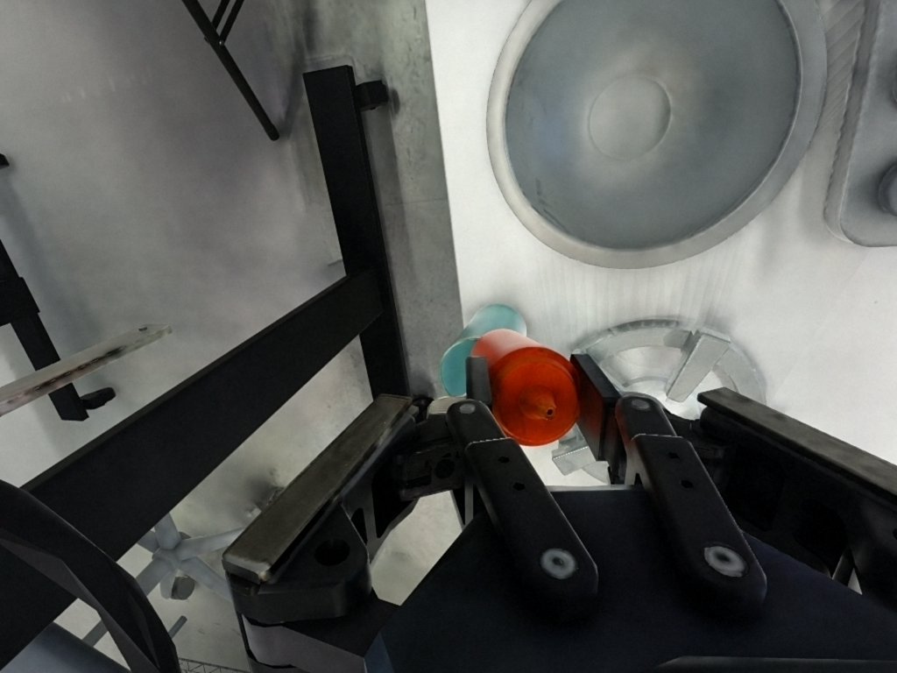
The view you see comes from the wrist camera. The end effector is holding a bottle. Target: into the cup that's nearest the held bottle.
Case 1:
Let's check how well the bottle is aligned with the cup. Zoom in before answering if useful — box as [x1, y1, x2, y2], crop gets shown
[280, 170, 700, 590]
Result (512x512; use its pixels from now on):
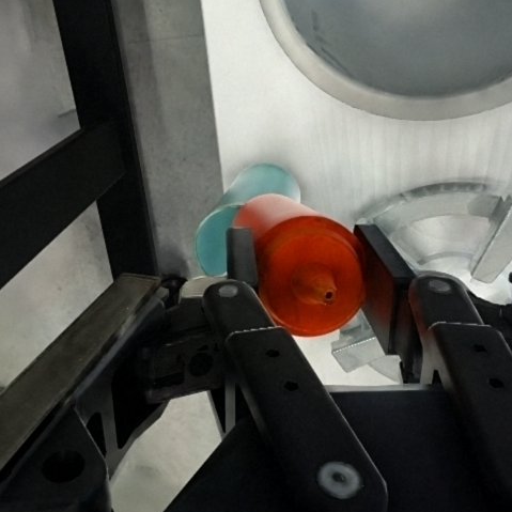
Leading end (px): [270, 233]
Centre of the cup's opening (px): [242, 252]
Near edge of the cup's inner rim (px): [257, 211]
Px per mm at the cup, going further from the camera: 1.8
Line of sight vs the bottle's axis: 11 degrees
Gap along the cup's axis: 8.5 mm
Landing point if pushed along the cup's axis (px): [273, 224]
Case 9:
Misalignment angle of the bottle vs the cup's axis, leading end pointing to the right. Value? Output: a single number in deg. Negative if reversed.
-9
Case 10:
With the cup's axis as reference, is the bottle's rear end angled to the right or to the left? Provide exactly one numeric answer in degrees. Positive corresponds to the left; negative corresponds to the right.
-9
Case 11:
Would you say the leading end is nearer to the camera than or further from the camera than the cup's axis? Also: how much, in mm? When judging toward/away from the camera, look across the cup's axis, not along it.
19.3 mm nearer
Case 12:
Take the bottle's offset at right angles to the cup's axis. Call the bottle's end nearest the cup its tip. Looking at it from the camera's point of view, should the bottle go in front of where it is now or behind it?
behind
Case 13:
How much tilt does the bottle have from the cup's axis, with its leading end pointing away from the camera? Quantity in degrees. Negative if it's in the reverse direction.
23
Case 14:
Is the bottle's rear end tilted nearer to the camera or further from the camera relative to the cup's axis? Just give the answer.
Nearer
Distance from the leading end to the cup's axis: 21.1 mm
